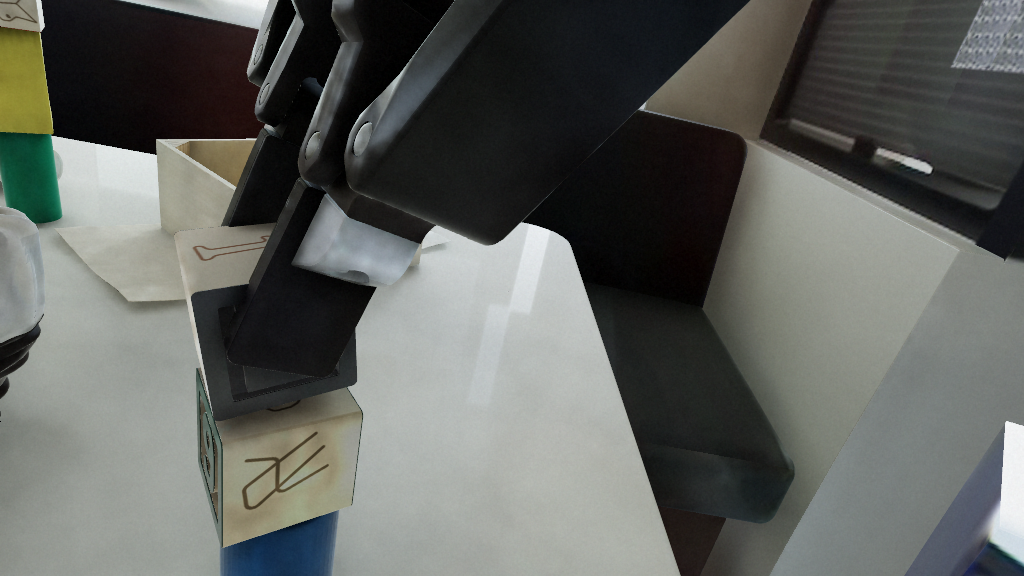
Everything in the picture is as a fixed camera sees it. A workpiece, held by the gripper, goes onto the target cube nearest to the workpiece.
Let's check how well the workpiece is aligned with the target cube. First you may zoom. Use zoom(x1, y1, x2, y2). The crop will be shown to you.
zoom(120, 150, 470, 500)
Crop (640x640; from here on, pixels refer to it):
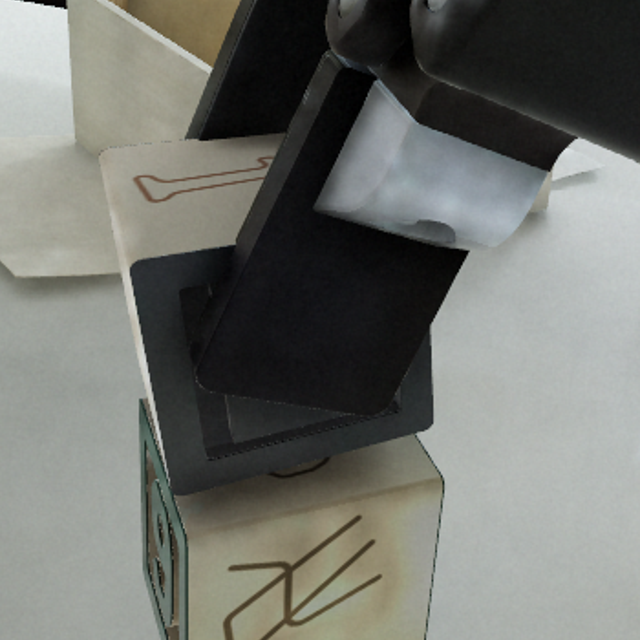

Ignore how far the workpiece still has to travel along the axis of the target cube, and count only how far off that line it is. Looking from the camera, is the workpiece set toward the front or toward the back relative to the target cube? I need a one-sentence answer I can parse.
It is set toward the back.

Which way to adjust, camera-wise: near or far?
Near.

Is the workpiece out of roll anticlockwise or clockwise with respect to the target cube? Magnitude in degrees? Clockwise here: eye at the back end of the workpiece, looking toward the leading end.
2° clockwise

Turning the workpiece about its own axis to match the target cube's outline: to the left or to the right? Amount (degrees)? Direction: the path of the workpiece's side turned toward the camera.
2° right

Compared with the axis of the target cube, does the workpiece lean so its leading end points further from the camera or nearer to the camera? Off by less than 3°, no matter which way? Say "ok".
ok

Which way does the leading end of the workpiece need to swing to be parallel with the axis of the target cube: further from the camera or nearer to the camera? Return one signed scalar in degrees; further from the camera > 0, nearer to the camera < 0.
-1

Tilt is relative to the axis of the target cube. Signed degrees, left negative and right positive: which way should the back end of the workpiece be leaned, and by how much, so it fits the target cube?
+6°

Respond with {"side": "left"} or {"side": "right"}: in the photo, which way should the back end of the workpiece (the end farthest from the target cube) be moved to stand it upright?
{"side": "right"}

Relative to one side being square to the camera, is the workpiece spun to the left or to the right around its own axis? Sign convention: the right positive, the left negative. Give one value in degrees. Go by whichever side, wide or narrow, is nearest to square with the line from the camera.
+9

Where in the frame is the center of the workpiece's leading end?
[282, 392]

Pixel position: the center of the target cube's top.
[290, 436]

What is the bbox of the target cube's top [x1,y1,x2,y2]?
[137, 358, 447, 541]

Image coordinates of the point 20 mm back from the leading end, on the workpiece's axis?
[267, 259]

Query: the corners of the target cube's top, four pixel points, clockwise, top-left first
[137, 395], [370, 358], [447, 478], [183, 541]

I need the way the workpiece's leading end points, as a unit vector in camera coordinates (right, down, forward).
[-0.11, 0.88, 0.47]

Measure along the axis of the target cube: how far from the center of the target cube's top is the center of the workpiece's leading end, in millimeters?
3.6 mm

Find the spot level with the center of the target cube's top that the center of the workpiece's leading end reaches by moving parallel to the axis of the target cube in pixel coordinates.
[282, 415]

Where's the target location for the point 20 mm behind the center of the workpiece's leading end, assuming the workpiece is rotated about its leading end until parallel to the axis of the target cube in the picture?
[286, 257]
